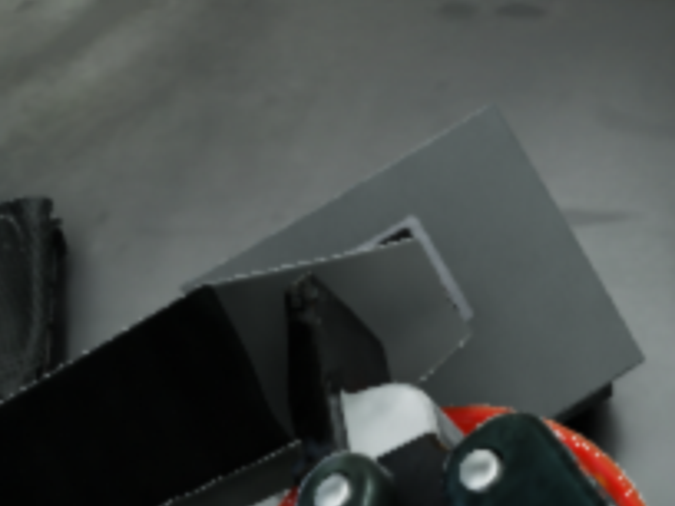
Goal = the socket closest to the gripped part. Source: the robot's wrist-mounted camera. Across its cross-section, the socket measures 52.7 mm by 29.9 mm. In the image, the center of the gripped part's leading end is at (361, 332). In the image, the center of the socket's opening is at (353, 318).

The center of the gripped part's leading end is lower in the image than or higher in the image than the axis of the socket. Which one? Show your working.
Leading end at (361, 332), socket at (353, 318)
Gap along the axis ≈ 20.3 mm
Pushed straight in, it lands at (363, 325)
Its miss has a component of 7.2 px down in the image
Scale that way ≈ 3.55 px/mm
Offset = 7.2 / 3.55 = 2.0 mm
Answer: lower

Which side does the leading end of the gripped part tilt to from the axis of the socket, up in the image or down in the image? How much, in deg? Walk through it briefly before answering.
Leading end at (361, 332)
50 mm back along its center line: (295, 365)
If it were straight, that would be at (354, 354)
The difference has a component of 12.9 px down in the image
At about 4.72 px/mm, that's 12.9 / 4.72 = 2.7 mm
Its back end leans asin(2.7 / 50) = 3° that way, so its leading end points up in the image
Answer: up, 3°

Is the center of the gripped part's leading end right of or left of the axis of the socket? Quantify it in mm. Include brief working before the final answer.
Leading end at (361, 332), socket at (353, 318)
Gap along the axis ≈ 20.3 mm
Pushed straight in, it lands at (363, 325)
Its miss has a component of 9.4 px right
Scale that way ≈ 3.6 px/mm
Offset = 9.4 / 3.6 = 2.6 mm
Answer: right, 2.6 mm

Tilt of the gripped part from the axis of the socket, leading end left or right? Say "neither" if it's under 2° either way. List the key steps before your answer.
Leading end at (361, 332)
50 mm back along its center line: (295, 365)
If it were straight, that would be at (354, 354)
The difference has a component of 59.3 px left
At about 4.8 px/mm, that's 59.3 / 4.8 = 12.4 mm
Its back end leans asin(12.4 / 50) = 14° that way, so its leading end points right
Answer: right
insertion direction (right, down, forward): [0.11, 0.15, 0.98]
